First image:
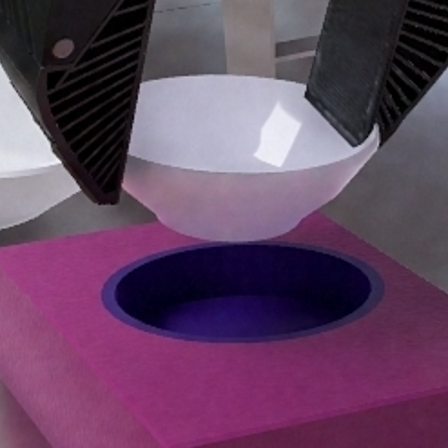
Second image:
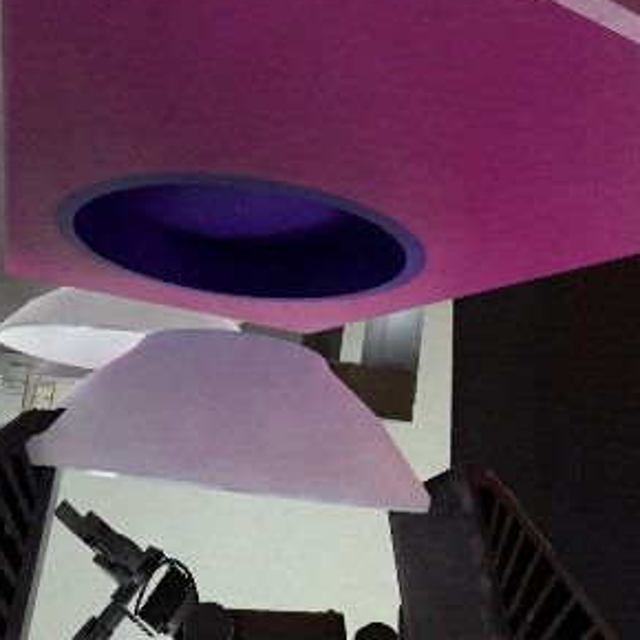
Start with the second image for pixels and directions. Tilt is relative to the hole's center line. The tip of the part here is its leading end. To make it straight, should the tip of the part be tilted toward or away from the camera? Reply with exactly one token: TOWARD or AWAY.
TOWARD
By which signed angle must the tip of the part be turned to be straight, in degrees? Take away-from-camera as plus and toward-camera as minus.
-5.7°
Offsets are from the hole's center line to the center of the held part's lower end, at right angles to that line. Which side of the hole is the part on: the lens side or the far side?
the far side
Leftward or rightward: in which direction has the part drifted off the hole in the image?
Rightward
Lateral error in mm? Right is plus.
1.3 mm
